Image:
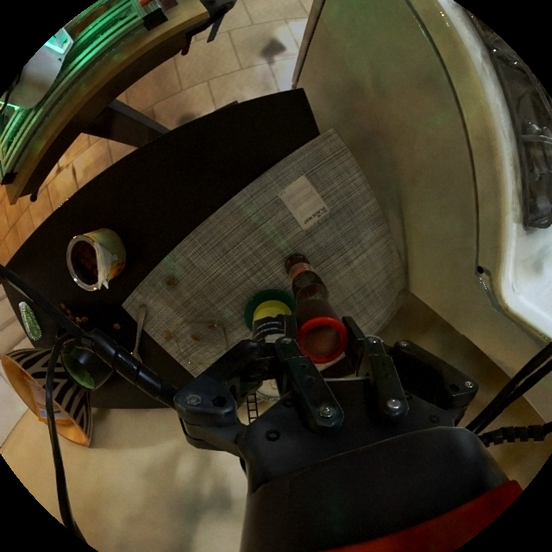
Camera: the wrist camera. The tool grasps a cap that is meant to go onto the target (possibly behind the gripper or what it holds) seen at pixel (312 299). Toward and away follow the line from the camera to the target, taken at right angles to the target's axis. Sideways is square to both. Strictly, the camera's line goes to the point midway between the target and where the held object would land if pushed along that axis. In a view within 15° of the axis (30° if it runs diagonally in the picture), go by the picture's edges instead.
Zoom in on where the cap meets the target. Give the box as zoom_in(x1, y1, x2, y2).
zoom_in(230, 260, 350, 380)
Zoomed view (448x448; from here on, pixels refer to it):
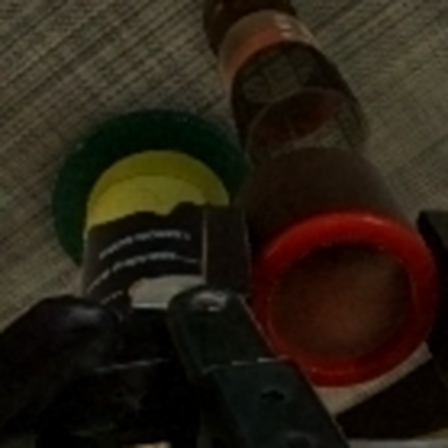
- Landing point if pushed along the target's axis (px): (290, 160)

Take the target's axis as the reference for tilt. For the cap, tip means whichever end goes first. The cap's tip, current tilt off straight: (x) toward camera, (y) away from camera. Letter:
y

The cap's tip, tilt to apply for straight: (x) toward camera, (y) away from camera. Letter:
x

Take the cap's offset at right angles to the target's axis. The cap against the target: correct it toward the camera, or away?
toward the camera
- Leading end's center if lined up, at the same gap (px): (334, 210)
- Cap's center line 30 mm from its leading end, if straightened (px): (343, 307)
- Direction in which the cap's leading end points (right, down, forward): [0.04, -0.24, 0.97]
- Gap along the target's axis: 3.20 cm
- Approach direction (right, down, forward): [-0.04, -0.35, 0.94]
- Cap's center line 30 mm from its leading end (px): (332, 293)
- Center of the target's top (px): (307, 146)

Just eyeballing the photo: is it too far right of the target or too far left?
It's too far left.

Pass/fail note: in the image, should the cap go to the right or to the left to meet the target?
To the right
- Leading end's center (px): (314, 226)
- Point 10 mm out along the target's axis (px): (315, 164)
